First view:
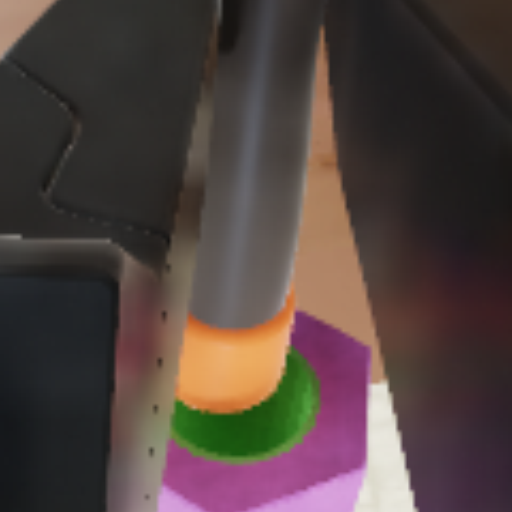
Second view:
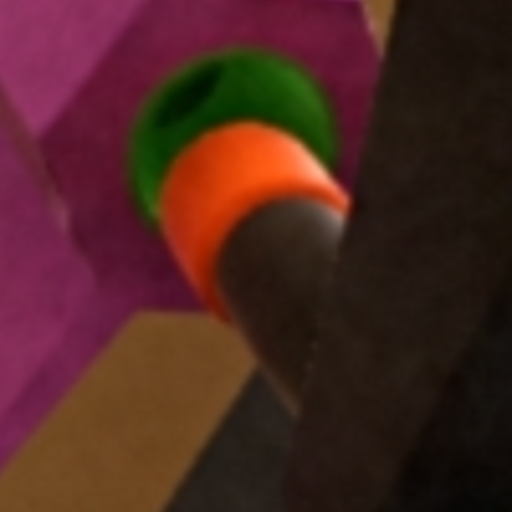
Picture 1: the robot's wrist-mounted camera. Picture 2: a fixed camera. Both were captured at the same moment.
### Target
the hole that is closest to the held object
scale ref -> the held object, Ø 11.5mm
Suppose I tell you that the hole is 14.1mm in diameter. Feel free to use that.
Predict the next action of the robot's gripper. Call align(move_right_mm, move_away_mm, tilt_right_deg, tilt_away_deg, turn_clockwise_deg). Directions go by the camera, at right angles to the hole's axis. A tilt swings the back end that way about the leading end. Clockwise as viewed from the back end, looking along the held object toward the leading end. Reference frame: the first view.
align(1.9, -2.2, 0, -2, 0)
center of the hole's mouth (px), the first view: (236, 394)
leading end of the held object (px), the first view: (219, 371)
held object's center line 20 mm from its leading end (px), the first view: (239, 232)
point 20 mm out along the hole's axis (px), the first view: (257, 261)
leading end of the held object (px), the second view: (234, 195)
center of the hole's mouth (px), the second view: (234, 154)
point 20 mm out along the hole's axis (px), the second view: (327, 262)
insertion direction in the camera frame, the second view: [-0.24, -0.38, 0.90]
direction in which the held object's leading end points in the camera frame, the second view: [-0.22, -0.40, 0.89]
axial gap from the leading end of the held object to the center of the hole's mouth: 0 mm
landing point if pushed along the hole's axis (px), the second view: (233, 193)
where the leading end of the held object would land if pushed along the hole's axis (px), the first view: (219, 373)
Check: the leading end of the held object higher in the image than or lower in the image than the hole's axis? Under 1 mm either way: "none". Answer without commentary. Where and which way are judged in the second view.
lower
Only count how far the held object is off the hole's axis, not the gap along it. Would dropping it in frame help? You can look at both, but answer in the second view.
No
